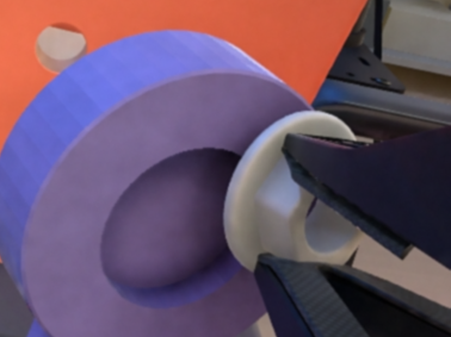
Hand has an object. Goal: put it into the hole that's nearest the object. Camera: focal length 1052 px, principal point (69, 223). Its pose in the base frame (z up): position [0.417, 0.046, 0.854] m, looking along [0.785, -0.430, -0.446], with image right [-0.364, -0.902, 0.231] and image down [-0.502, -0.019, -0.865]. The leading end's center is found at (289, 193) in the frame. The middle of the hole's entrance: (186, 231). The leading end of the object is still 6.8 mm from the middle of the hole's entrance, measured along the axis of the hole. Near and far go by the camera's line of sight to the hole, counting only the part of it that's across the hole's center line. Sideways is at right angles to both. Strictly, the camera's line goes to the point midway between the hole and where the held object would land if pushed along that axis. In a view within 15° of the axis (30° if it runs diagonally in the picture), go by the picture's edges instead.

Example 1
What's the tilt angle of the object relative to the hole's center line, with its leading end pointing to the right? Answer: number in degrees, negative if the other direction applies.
-12
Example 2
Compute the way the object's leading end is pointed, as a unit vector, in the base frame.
[0.98, 0.14, -0.16]
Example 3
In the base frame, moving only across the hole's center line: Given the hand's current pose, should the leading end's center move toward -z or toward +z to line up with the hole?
-z
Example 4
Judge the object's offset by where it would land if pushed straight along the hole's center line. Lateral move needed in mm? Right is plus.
-19.3 mm
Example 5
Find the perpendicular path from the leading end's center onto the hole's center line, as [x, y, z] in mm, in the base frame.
[0.0, 15.3, -12.9]
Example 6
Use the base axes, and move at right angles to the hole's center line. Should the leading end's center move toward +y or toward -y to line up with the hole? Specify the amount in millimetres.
15.3 mm +y
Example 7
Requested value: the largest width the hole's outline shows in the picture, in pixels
186
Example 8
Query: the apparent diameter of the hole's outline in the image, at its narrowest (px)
137
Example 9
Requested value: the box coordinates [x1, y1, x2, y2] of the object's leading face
[221, 109, 352, 272]
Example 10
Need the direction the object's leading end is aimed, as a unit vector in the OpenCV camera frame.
[-0.52, -0.35, 0.78]
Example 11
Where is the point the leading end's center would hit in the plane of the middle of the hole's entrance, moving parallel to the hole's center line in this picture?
(271, 176)
